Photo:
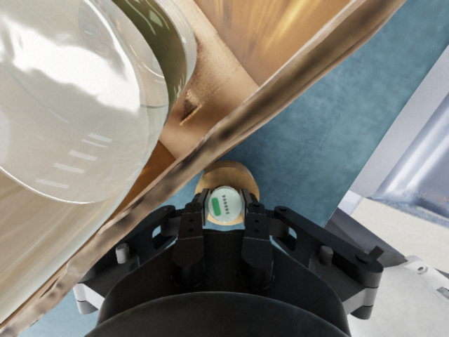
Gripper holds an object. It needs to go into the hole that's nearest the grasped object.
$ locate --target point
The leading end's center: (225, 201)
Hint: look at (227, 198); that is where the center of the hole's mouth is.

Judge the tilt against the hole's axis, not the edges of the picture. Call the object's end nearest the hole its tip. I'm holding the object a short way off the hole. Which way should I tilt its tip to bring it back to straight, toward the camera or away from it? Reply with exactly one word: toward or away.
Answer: toward

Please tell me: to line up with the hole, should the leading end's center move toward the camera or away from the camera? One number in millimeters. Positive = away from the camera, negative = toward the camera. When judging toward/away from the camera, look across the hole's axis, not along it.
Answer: 0.3

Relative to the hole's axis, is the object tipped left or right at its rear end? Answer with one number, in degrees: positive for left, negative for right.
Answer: 1

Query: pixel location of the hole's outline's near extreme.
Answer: (226, 183)

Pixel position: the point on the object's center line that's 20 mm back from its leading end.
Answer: (224, 204)

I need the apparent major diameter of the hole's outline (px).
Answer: 33 px

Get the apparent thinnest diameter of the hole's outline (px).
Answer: 29 px

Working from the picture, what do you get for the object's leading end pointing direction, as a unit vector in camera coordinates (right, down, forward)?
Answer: [0.02, 0.07, 1.00]

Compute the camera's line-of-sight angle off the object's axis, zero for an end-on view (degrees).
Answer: 9 degrees

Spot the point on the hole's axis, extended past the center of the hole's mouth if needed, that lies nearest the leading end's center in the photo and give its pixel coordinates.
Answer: (227, 201)

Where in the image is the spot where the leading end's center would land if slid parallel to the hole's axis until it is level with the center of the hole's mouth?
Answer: (225, 198)
